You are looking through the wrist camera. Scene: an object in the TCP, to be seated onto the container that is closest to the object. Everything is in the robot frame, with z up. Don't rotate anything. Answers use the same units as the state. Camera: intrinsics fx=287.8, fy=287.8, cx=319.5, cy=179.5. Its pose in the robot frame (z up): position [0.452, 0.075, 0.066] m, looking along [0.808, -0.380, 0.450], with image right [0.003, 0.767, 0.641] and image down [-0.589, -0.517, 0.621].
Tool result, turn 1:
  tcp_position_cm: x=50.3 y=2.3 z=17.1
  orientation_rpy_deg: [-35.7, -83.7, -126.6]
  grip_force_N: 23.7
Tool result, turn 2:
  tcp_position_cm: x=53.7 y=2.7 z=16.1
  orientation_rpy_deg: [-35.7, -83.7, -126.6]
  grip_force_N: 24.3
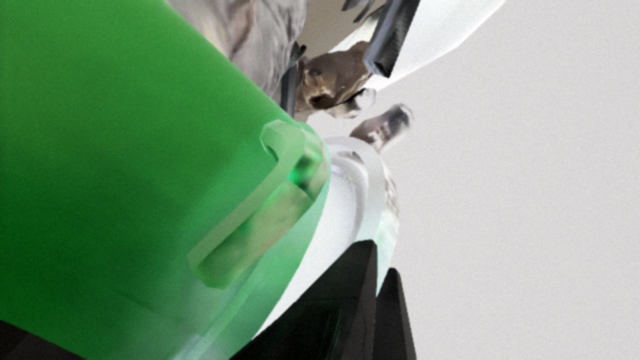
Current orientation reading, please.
[-35.7, -83.7, -126.6]
